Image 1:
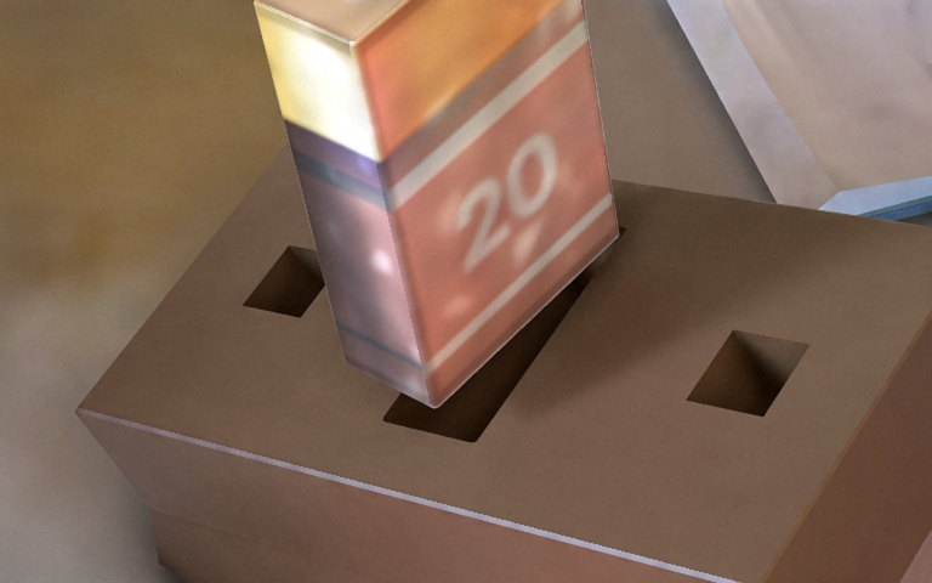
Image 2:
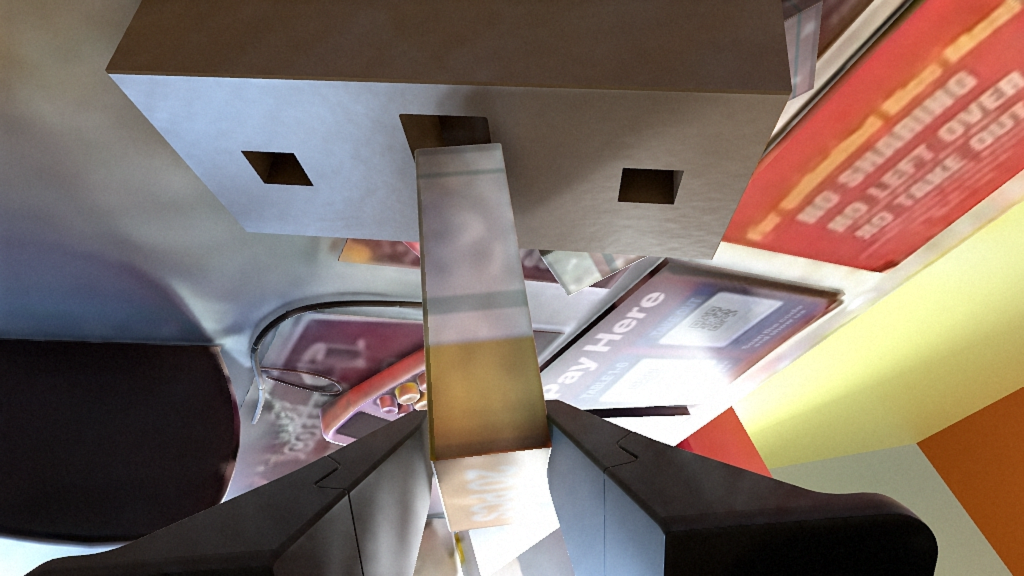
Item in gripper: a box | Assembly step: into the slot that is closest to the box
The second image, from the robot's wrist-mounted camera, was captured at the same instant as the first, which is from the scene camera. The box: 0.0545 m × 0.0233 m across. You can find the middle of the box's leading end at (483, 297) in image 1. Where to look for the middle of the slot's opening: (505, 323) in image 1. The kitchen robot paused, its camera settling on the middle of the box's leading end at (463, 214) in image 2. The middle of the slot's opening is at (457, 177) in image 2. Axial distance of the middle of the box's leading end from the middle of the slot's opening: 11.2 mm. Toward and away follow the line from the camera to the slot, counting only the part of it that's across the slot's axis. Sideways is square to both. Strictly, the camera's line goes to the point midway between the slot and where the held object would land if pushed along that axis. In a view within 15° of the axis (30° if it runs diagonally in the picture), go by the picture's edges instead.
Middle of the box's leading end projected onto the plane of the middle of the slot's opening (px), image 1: (508, 337)
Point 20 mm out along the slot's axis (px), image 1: (461, 252)
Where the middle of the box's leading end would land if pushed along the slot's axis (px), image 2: (468, 183)
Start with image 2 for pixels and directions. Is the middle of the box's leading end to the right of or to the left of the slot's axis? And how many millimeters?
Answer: 4 mm right
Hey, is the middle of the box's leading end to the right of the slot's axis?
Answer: Yes
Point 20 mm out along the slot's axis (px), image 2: (447, 233)
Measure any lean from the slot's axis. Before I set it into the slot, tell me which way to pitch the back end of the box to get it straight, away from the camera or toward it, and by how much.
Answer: Away from the camera by 12°
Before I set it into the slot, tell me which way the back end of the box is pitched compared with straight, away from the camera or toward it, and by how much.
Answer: Toward the camera by 12°
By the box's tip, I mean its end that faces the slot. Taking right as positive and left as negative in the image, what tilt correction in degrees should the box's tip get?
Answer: 11°
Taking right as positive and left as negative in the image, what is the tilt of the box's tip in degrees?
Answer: -11°
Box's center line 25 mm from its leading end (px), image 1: (463, 199)
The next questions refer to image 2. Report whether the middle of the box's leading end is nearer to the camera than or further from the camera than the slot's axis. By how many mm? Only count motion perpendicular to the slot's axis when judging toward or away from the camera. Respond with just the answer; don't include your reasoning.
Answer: 2 mm further
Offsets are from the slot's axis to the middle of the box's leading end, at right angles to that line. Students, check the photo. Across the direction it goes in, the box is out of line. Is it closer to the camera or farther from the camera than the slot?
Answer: Farther
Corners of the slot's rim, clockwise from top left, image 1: (533, 211), (627, 227), (475, 443), (380, 420)
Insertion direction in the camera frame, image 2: [0.11, -0.90, 0.43]
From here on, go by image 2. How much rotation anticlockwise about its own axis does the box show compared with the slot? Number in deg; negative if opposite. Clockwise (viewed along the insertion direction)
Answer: -5
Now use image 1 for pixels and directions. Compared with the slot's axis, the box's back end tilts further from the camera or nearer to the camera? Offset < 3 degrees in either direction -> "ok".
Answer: Nearer
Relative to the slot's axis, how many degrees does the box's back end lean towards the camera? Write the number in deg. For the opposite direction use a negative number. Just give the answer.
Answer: +7
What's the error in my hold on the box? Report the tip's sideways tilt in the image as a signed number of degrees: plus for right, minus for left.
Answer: -15°
